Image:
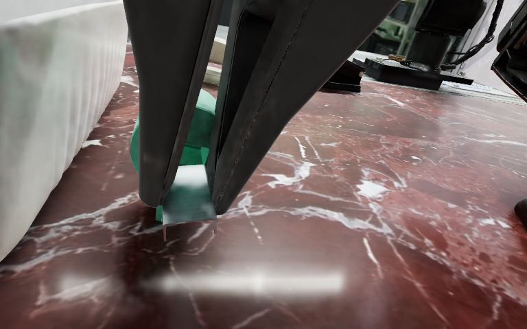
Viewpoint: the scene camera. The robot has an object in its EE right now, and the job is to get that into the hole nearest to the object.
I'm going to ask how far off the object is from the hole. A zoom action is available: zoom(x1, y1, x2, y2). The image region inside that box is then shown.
zoom(110, 110, 250, 250)
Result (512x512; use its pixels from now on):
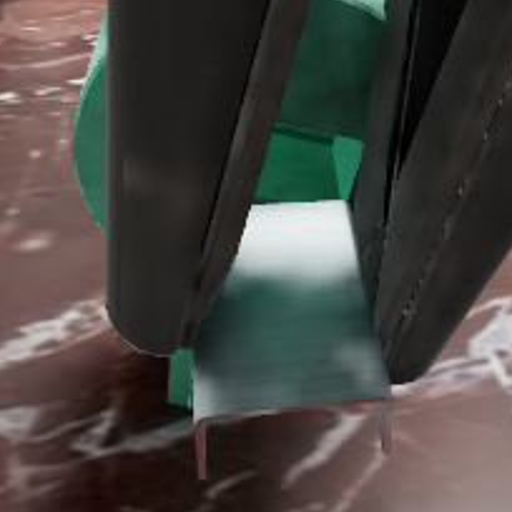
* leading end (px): (272, 233)
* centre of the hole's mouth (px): (276, 161)
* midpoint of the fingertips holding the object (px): (283, 329)
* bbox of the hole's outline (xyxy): [182, 104, 367, 213]
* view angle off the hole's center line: 29°
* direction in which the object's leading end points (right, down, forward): [-0.29, -0.58, 0.76]
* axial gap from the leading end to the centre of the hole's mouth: 10 mm
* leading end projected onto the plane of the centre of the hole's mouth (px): (269, 176)
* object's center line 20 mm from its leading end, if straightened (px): (280, 388)
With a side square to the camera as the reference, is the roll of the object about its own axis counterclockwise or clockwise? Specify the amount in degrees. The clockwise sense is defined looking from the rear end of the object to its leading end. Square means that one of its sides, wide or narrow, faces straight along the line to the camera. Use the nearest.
clockwise, 4°
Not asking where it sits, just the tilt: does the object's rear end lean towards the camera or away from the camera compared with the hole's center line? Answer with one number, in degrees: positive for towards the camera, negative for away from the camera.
-5
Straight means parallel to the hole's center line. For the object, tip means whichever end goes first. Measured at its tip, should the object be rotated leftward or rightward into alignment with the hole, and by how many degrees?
Rightward, 2°
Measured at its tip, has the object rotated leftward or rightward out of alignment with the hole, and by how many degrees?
Leftward, 2°
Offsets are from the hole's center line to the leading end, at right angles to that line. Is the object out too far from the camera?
Yes
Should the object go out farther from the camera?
No
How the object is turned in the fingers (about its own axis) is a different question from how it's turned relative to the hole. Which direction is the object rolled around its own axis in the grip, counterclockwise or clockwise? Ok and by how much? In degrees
counterclockwise, 13°
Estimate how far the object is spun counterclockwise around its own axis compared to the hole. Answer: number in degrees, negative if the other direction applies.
15
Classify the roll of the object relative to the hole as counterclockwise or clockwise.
counterclockwise
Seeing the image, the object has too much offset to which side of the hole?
The left
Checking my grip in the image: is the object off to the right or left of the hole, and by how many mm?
Left, 1 mm
